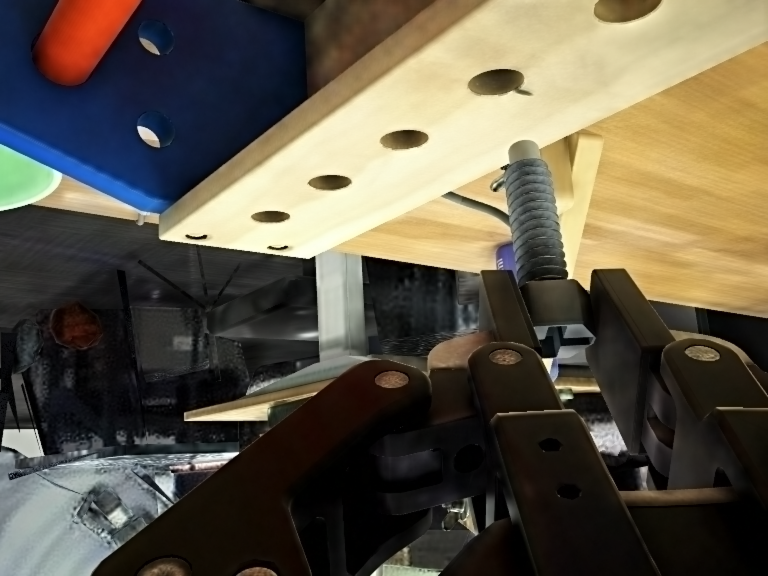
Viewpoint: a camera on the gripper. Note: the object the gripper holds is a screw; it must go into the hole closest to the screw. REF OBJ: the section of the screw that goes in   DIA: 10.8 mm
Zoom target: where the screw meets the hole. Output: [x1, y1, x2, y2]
[260, 0, 690, 430]
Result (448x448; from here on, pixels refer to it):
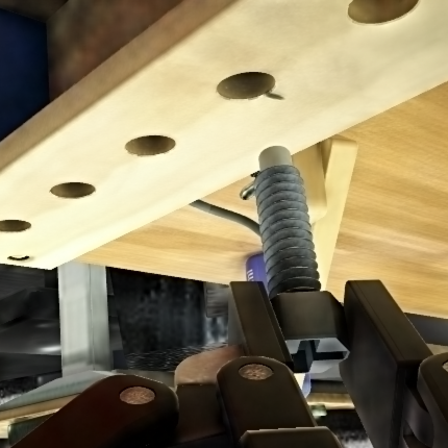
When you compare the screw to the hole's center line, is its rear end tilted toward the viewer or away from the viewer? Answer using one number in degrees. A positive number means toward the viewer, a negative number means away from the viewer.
+16
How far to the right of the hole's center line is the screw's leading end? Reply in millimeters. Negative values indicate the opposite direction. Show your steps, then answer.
Leading end at [274, 154], hole at [246, 86]
Gap along the axis ≈ 22.1 mm
Pushed straight in, it lands at [264, 67]
Its miss has a component of 20.5 px to the right
Scale that way ≈ 4.22 px/mm
Offset = 20.5 / 4.22 = 4.9 mm
So: +4.9
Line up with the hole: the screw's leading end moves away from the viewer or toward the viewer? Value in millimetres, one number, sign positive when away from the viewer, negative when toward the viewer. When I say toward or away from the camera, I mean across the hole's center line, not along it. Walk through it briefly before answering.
Leading end at [274, 154], hole at [246, 86]
Gap along the axis ≈ 22.1 mm
Pushed straight in, it lands at [264, 67]
Its miss has a component of 16.6 px toward the viewer
Scale that way ≈ 1.96 px/mm
Offset = 16.6 / 1.96 = 8.5 mm
So: +8.5
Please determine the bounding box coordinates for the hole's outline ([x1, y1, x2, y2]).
[217, 72, 275, 100]
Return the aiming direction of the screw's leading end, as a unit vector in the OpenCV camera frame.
[-0.03, -0.87, 0.49]
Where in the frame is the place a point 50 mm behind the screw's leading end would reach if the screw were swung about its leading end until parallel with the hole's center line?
[297, 370]
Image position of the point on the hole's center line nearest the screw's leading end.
[254, 170]
